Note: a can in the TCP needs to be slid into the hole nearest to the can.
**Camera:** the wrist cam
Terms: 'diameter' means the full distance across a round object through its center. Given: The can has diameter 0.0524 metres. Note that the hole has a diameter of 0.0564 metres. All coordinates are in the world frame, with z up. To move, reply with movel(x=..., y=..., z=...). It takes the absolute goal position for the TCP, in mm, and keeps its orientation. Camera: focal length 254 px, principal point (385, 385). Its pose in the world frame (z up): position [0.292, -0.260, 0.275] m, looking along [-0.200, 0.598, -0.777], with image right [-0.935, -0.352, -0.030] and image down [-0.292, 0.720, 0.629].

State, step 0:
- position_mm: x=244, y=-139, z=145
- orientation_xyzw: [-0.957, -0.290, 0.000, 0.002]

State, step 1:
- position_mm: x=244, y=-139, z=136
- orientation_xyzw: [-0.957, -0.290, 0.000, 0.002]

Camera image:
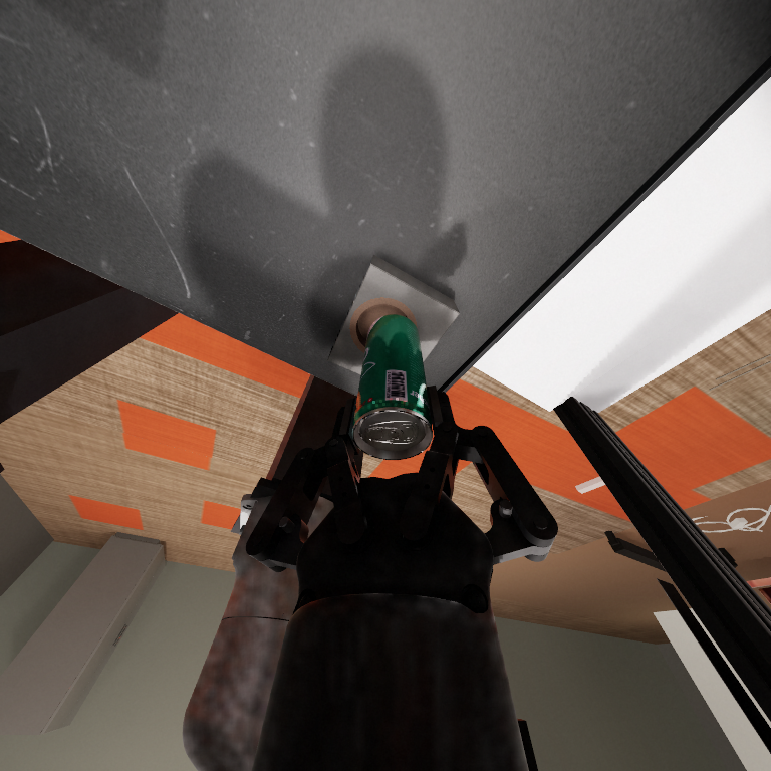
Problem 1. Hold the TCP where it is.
movel(x=244, y=-139, z=136)

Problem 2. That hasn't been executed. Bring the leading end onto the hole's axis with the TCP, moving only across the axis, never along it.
movel(x=255, y=-138, z=136)
